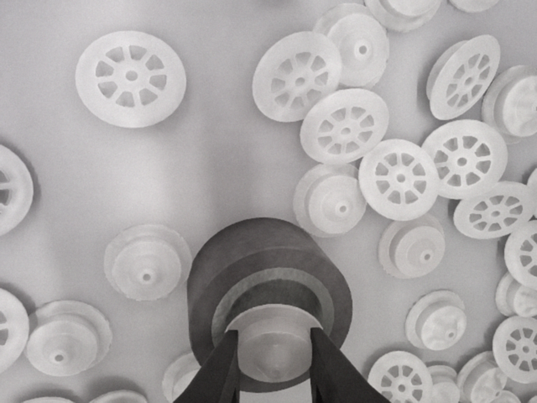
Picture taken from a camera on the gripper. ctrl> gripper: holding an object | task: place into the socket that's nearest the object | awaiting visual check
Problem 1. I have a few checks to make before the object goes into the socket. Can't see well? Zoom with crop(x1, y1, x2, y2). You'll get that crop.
crop(190, 213, 380, 403)
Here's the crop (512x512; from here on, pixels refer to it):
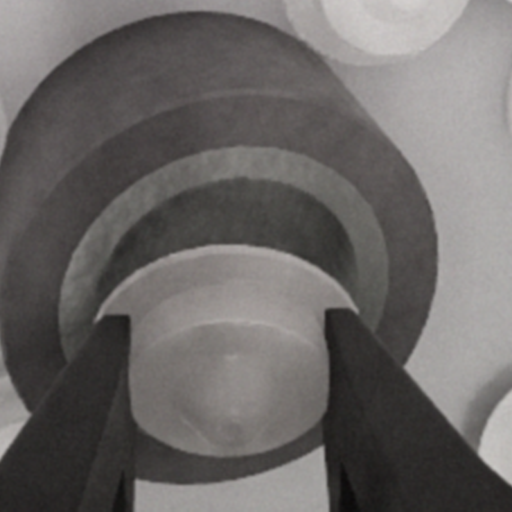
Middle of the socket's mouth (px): [229, 300]

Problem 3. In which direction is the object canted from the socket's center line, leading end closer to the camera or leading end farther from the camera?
Closer
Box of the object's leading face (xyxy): [93, 237, 360, 418]
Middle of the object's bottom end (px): [226, 334]

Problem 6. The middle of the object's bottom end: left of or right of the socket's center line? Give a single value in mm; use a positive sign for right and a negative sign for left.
-2

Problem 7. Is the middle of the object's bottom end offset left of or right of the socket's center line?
Left
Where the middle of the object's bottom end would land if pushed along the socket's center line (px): [210, 291]
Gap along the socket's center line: 8 mm
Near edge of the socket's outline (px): [186, 189]

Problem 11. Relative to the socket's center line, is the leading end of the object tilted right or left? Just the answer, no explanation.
Right

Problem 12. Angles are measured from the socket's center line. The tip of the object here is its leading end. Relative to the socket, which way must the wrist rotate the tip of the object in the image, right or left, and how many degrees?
Left, 15 degrees

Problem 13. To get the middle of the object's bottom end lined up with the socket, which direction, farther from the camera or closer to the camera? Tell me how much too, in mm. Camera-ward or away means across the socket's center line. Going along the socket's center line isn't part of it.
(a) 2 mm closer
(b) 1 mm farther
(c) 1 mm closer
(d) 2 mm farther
d
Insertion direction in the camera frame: [-0.22, -0.29, 0.93]
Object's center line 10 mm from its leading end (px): [230, 417]
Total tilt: 18 degrees
